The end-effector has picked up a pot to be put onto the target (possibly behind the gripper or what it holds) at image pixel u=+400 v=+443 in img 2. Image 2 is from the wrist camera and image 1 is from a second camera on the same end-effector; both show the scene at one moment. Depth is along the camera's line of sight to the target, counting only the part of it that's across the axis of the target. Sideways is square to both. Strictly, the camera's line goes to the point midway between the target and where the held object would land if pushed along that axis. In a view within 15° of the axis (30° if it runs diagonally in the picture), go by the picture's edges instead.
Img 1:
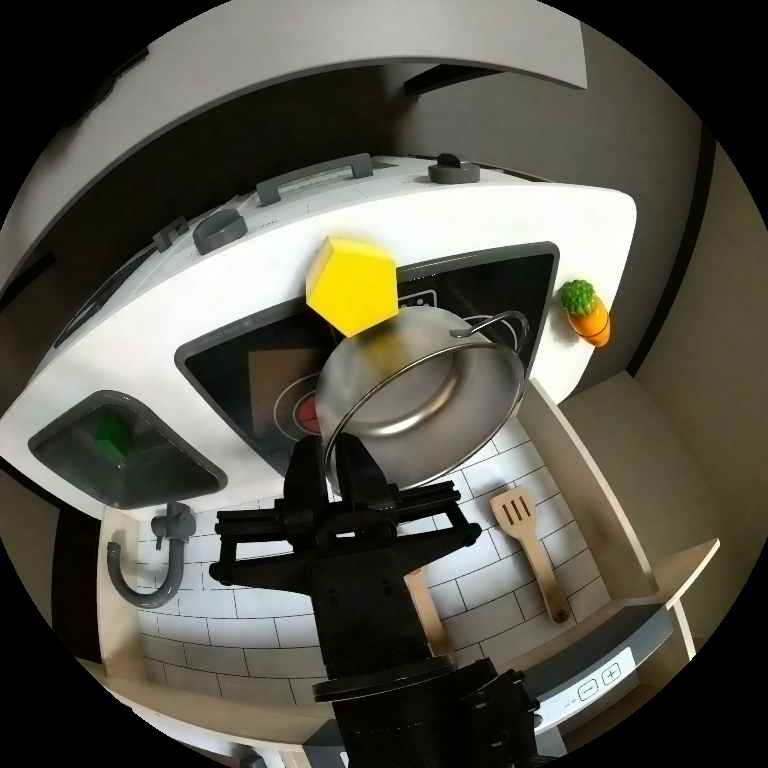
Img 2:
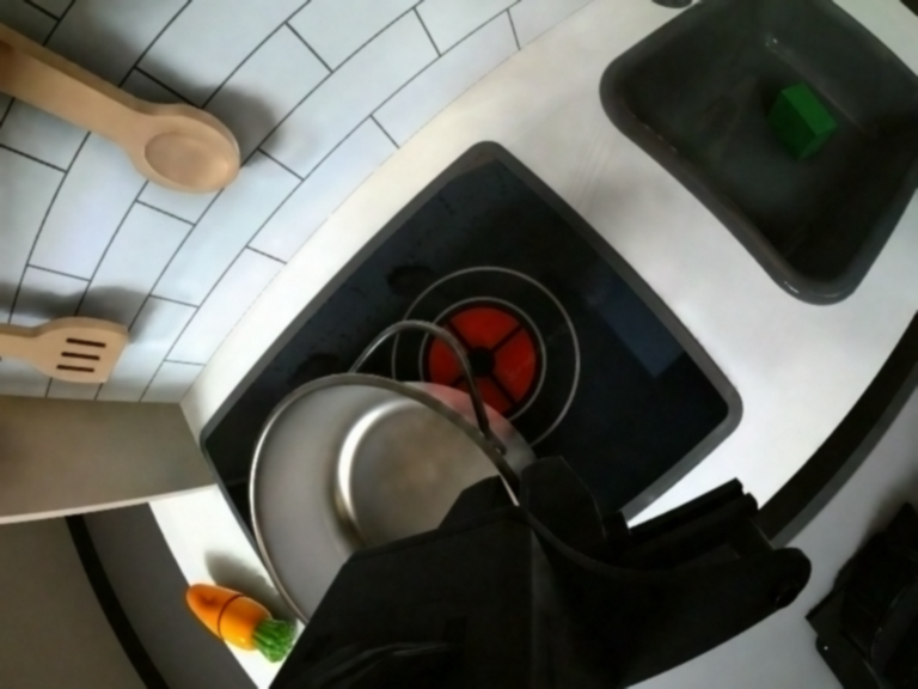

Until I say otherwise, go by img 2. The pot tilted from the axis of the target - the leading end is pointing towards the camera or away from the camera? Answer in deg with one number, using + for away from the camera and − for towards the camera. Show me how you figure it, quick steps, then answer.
Leading end at (433, 503)
30 mm back along its center line: (398, 529)
If it were straight, that would be at (404, 523)
The difference has a component of 8.0 px away from the camera
At about 2.26 px/mm, that's 8.0 / 2.26 = 3.5 mm
Its back end leans asin(3.5 / 30) = 7° that way, so its leading end points towards the camera
Answer: -7
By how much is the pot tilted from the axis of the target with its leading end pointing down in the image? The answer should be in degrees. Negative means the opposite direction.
-3
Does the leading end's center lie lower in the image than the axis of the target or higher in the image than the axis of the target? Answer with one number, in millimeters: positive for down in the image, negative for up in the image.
+32.1
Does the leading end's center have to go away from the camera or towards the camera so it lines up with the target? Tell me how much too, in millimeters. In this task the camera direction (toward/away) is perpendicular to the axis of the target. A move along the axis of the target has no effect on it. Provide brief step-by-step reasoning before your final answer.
Img 2: leading end at (433, 503), target at (400, 443)
Img 1: leading end at (395, 376), target at (398, 387)
Let g be the gap along the axis, d the offset away from img 2's camera, and s the offset downward in img 2
s ≈ 32.1 mm
In img 2 it looks -6.1 mm out along the axis: 0.45 g + 0.88 d - 0.15 s = -6.1
In img 1 it looks -7.3 mm out along the axis: 0.77 g + 0.22 d - 0.6 s = -7.3
Solving: g = 18.7 mm, d = -11.0 mm
Answer: away, 11.0 mm
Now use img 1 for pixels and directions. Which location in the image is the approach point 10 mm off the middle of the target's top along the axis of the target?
(402, 396)
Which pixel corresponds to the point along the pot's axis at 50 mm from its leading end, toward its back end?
(433, 434)
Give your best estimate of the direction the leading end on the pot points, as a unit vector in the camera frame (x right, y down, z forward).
[-0.38, -0.65, 0.66]
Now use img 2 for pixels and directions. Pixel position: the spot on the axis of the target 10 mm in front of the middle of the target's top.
(391, 445)
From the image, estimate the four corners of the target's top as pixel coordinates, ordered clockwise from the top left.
(486, 148), (733, 410), (344, 666), (202, 442)
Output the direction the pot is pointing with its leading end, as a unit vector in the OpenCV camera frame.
[0.38, 0.00, 0.92]
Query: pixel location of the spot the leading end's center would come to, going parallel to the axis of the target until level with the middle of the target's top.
(447, 494)
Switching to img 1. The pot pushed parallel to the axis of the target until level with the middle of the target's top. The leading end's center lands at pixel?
(387, 357)
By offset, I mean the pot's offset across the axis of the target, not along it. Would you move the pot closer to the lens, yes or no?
No
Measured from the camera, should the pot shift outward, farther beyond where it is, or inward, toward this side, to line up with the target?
Outward
